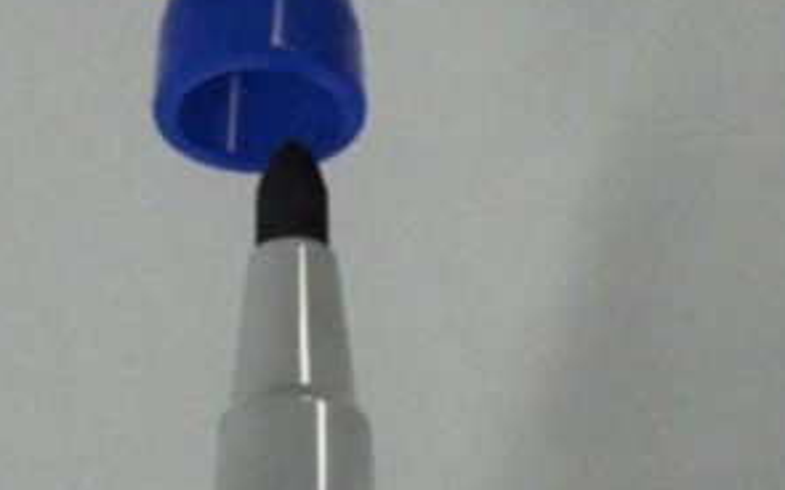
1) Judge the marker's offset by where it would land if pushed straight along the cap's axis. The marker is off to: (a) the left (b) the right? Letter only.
b
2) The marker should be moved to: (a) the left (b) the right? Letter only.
a
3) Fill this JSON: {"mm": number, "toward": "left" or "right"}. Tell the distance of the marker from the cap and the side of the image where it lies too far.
{"mm": 2, "toward": "right"}
